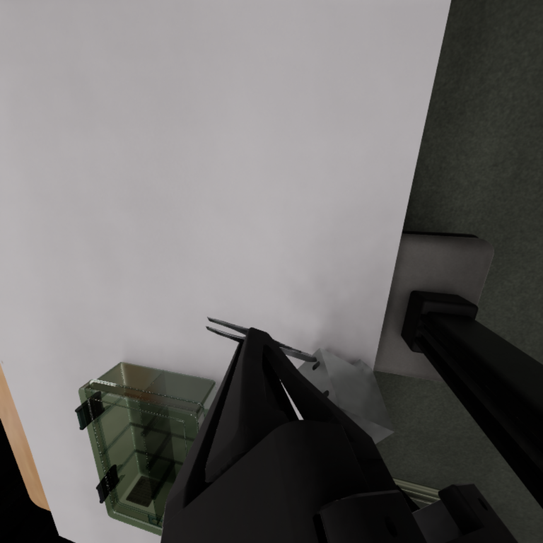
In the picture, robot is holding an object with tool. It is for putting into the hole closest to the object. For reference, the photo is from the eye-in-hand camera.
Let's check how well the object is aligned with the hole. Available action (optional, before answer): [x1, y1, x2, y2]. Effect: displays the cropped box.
[270, 300, 370, 400]
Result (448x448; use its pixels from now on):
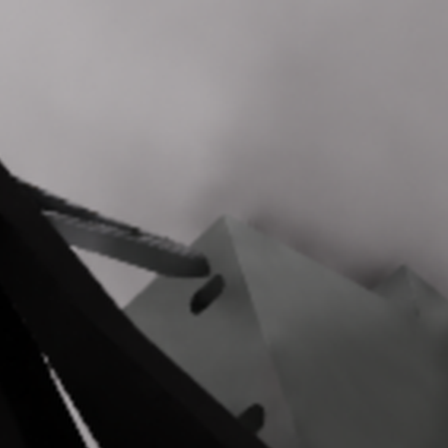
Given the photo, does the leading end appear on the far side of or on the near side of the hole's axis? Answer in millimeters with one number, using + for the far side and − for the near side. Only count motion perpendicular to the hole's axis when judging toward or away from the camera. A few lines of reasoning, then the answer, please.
Leading end at (207, 271), hole at (207, 294)
Gap along the axis ≈ 1.0 mm
Pushed straight in, it lands at (211, 273)
Its miss has a component of 3.3 px to the far side
Scale that way ≈ 3.93 px/mm
Offset = 3.3 / 3.93 = 0.8 mm
Answer: +0.8
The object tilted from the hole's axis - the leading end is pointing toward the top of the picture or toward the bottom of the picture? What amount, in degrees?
Up, 6 deg
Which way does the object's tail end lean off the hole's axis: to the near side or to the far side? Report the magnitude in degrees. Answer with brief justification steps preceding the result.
If it were straight, the object would be seen about 52° from end-on
It's seen about 46° from end-on
Its tail end leans 52 - 46 = 6° to the near side, so its leading end points to the far side
Answer: Near side, 6 deg
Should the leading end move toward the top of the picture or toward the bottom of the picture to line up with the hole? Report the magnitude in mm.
Down, 3.4 mm
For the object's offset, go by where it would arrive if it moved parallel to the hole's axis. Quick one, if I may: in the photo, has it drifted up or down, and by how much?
Up, 3.4 mm
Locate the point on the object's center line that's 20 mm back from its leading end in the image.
(117, 240)
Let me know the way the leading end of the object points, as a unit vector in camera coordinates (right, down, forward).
[0.80, 0.42, 0.42]
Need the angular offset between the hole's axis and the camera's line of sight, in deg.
52 deg
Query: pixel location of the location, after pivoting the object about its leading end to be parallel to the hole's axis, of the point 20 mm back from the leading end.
(113, 223)
